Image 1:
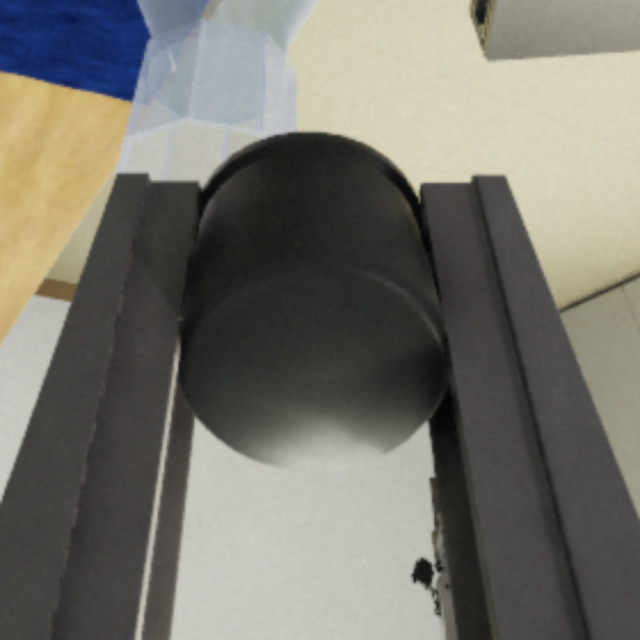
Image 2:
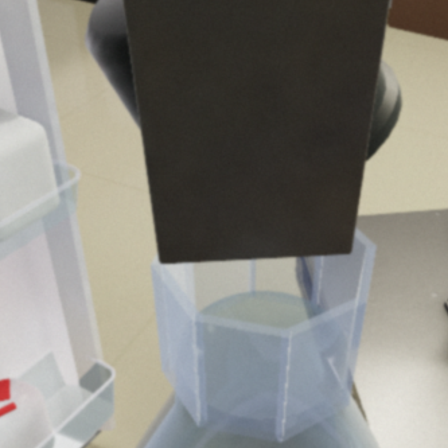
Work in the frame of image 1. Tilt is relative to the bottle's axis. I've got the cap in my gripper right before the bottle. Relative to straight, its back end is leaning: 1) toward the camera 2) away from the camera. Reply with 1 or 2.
1
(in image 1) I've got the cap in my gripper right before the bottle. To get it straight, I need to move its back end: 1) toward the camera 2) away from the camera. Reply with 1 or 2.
2
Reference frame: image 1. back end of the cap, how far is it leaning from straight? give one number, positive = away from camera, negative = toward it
-24.7°
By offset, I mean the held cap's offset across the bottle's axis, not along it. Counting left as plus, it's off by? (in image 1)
-17.6 mm
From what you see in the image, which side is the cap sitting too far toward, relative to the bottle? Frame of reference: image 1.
The right
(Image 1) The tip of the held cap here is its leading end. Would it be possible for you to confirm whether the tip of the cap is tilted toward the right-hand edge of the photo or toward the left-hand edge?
It is tilted toward the right-hand edge.
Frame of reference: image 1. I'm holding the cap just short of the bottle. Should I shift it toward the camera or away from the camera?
I should shift it toward the camera.
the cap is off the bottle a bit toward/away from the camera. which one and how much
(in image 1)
away, 1.7 mm
